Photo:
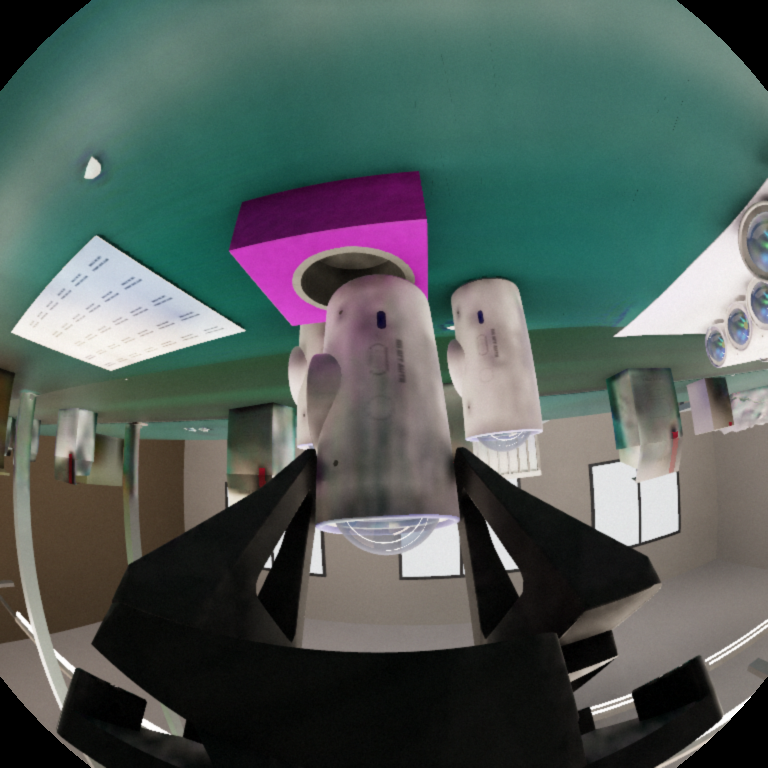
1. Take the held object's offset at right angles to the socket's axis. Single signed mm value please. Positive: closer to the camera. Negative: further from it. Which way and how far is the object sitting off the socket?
-7.3
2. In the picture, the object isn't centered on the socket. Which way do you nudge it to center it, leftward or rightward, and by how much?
Leftward, 11.2 mm
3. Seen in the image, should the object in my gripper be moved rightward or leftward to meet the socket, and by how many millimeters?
Leftward, 11.2 mm
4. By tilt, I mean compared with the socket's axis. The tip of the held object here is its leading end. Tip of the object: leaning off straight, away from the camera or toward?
Away
